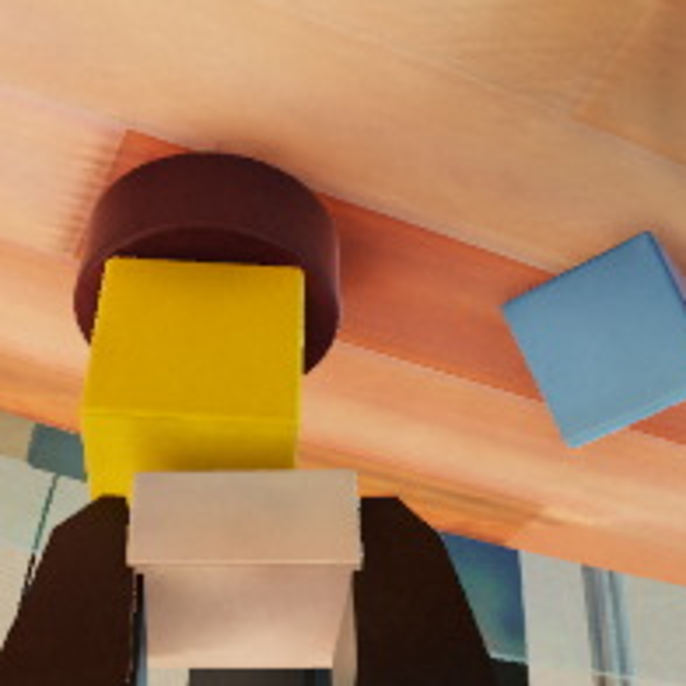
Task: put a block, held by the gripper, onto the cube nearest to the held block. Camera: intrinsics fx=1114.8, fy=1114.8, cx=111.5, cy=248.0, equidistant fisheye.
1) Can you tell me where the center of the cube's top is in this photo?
(188, 480)
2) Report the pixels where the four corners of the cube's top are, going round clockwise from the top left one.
(76, 410), (302, 425), (285, 539), (91, 525)
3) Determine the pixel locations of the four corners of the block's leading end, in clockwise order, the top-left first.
(132, 469), (355, 467), (341, 581), (147, 583)
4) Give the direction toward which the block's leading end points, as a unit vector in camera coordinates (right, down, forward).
[0.07, -0.67, 0.74]
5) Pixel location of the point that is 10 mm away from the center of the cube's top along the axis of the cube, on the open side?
(181, 543)
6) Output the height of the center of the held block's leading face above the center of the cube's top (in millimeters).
4.6
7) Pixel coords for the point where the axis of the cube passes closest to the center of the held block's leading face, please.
(185, 509)
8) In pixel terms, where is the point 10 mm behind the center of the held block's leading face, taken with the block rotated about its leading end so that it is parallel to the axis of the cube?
(239, 595)
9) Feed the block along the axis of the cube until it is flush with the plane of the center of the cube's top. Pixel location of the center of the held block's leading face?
(246, 502)
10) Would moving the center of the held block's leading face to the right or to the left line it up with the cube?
left
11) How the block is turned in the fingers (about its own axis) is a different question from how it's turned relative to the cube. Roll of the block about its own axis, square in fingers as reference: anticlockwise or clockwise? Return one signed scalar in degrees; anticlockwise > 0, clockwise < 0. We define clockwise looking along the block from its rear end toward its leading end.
2
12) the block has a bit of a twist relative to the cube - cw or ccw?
ccw
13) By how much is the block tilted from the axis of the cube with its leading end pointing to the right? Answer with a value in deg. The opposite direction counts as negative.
-3
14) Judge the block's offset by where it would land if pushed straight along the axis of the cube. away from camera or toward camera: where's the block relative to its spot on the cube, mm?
away from camera, 4.4 mm
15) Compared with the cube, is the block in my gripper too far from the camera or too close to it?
It's too far from the camera.
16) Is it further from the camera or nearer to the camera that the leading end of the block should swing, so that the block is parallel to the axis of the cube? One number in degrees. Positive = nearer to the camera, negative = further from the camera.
3
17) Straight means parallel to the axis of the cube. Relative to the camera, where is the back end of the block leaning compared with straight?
Toward the camera
